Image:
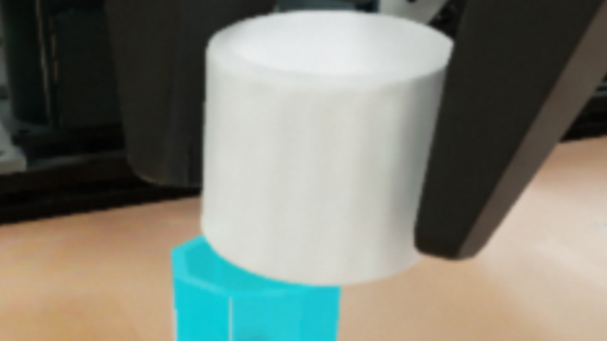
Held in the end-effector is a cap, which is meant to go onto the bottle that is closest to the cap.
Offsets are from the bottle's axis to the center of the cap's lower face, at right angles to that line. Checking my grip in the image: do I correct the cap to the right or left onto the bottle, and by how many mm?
Left, 6.2 mm
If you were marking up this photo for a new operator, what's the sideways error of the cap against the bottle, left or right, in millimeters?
Right, 6.2 mm
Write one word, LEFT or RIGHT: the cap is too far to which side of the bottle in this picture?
RIGHT
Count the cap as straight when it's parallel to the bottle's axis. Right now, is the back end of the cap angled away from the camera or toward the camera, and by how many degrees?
Toward the camera, 5 degrees
